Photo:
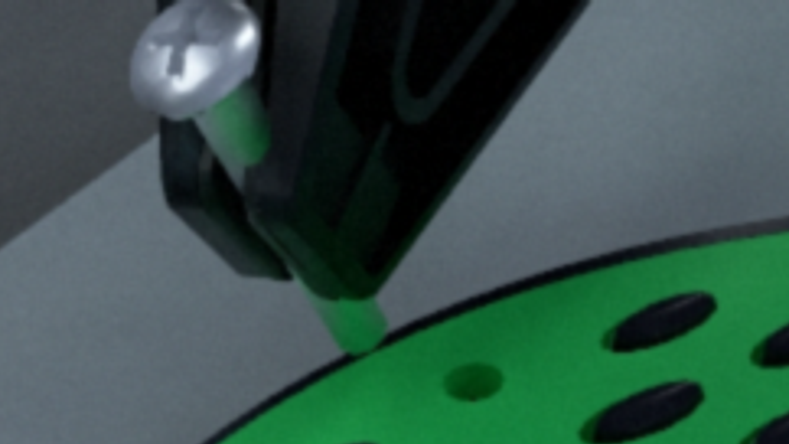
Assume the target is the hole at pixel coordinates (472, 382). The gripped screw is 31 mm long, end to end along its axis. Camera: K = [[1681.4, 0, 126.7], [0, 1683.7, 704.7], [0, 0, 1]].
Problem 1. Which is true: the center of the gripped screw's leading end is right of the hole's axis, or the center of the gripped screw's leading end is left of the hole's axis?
left
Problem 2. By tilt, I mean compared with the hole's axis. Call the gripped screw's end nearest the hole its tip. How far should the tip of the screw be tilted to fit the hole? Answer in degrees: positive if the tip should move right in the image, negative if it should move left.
-14°
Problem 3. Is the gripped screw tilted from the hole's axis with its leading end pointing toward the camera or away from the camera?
away
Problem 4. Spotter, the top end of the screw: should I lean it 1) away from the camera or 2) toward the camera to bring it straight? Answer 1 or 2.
1
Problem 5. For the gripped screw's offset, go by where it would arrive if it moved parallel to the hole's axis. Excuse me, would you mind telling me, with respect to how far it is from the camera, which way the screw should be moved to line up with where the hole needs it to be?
Nearer the camera
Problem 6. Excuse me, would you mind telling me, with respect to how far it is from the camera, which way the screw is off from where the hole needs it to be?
Too far from the camera
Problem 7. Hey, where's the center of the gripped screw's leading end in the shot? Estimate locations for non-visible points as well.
(361, 330)
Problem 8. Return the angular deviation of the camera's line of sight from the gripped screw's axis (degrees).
37°
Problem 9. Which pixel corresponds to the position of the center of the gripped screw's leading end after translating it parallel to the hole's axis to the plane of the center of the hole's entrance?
(366, 378)
